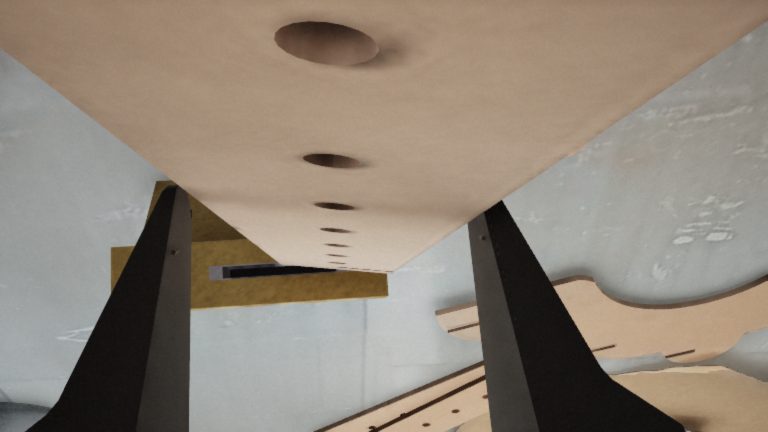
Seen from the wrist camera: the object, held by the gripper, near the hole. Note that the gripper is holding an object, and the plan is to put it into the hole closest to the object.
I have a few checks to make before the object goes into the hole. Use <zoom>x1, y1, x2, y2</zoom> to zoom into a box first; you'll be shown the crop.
<zoom>170, 32, 570, 432</zoom>
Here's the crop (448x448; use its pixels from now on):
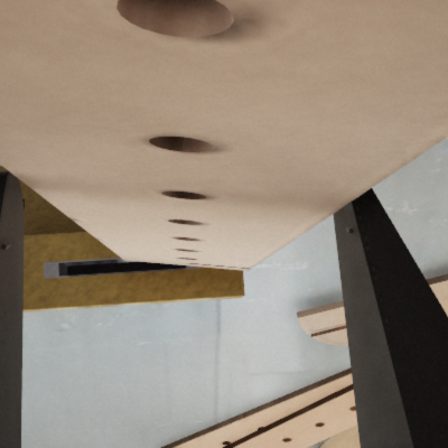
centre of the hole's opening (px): (122, 265)
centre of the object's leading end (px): (187, 260)
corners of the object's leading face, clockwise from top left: (125, 249), (249, 260), (248, 270), (124, 260)
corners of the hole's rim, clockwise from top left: (58, 263), (185, 254), (186, 268), (59, 276)
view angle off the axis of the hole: 8 degrees
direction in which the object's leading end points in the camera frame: [-0.07, 0.14, 0.99]
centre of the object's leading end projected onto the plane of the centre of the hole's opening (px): (187, 260)
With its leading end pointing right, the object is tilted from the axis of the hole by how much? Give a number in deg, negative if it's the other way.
-1
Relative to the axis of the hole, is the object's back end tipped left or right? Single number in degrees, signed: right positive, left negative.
1
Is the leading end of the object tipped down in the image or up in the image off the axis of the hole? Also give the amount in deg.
0 degrees
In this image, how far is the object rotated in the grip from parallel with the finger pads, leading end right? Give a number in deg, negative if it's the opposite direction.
-1
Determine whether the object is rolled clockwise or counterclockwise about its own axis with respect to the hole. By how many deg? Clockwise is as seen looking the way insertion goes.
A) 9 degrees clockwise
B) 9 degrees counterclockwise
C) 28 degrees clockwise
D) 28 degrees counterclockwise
A
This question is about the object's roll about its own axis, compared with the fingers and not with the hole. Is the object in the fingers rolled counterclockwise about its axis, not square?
no
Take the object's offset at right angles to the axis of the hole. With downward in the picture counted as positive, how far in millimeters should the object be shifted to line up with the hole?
+1.5 mm
